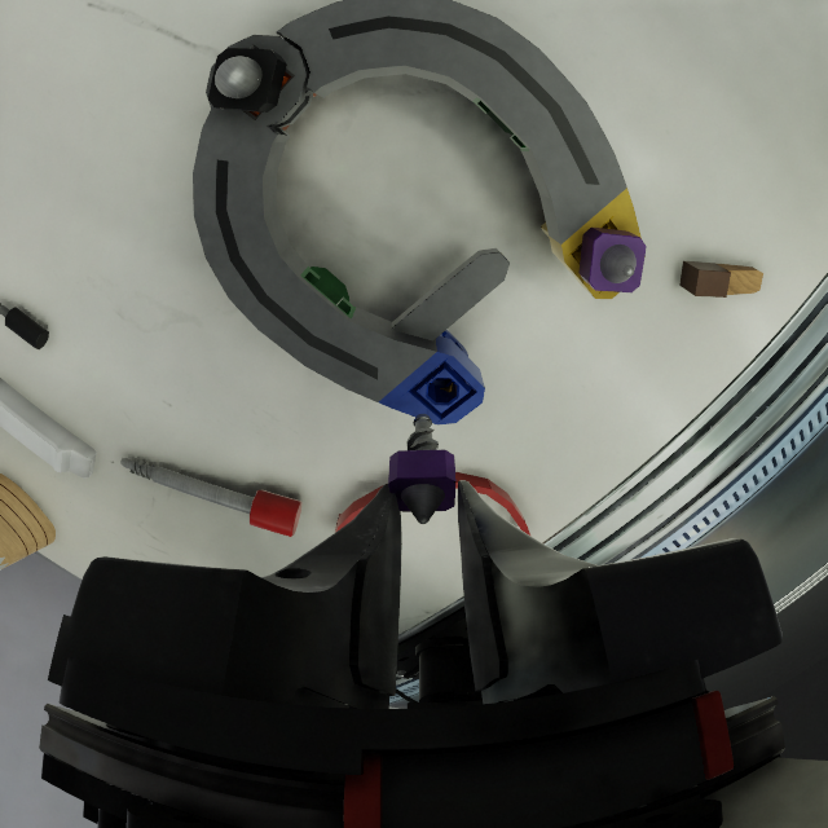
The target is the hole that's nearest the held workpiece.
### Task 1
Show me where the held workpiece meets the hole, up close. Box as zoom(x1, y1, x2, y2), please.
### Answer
zoom(350, 340, 500, 490)
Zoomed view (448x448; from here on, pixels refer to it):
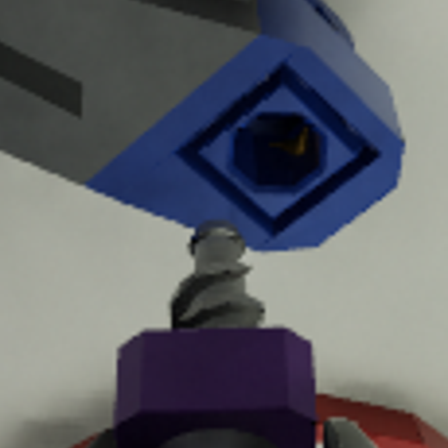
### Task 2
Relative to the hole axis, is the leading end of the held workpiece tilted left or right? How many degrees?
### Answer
1° right
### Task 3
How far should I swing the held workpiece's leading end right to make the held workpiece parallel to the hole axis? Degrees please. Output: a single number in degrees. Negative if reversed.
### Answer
-1
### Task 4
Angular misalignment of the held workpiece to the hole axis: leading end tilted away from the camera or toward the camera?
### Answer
toward
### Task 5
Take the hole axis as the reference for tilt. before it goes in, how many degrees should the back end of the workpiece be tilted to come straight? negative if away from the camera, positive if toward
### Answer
+12°
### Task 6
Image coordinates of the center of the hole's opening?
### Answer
(277, 153)
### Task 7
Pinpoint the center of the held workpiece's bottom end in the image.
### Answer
(216, 231)
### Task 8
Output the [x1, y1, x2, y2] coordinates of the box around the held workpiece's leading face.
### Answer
[191, 214, 241, 247]
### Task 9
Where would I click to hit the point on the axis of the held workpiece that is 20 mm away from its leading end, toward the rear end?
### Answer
(217, 360)
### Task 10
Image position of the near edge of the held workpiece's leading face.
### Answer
(215, 214)
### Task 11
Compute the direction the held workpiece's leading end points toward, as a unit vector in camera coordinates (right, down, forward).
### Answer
[0.01, -0.73, 0.68]
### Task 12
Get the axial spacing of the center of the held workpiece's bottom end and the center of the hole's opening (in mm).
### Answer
18.2
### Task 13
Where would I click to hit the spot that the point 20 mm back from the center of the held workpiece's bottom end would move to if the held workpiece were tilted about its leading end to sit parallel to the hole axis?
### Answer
(218, 334)
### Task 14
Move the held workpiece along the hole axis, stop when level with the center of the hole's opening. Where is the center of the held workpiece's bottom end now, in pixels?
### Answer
(215, 153)
